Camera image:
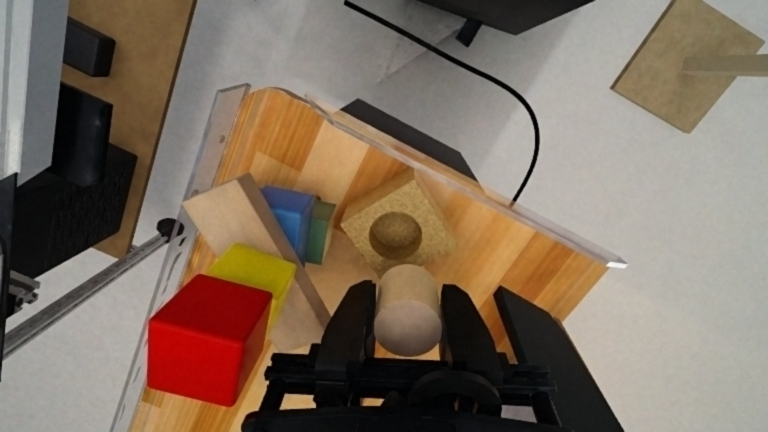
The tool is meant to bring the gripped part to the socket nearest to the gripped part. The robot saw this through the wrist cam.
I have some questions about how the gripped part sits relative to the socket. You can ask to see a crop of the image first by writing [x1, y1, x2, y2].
[310, 150, 520, 360]
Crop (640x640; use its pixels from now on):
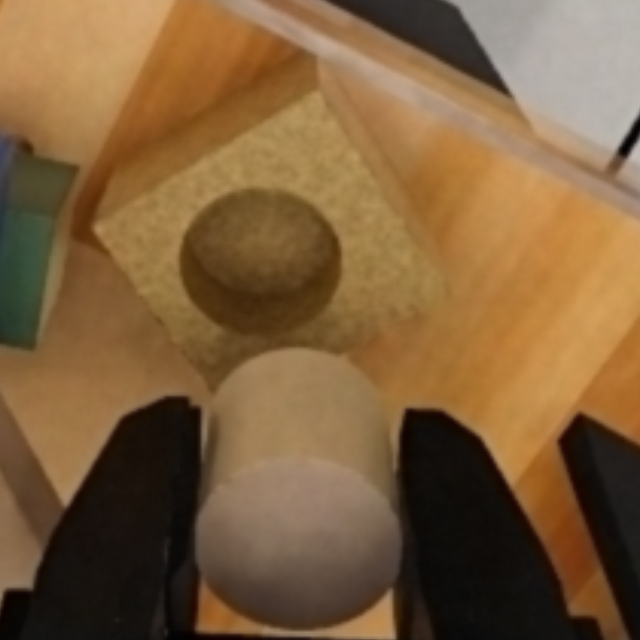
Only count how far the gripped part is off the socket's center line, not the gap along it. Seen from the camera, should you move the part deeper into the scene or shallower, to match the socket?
Shallower
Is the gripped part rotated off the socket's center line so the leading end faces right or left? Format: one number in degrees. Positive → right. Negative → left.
0
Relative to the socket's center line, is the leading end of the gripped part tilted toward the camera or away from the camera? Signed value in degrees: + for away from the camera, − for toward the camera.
0
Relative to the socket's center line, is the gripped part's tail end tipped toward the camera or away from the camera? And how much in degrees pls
0°
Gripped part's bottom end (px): [298, 426]
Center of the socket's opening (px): [260, 264]
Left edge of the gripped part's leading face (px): [208, 422]
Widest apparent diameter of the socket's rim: 163 px
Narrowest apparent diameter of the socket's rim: 148 px
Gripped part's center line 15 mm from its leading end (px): [297, 482]
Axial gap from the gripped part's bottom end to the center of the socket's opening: 31.2 mm
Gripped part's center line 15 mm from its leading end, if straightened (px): [298, 482]
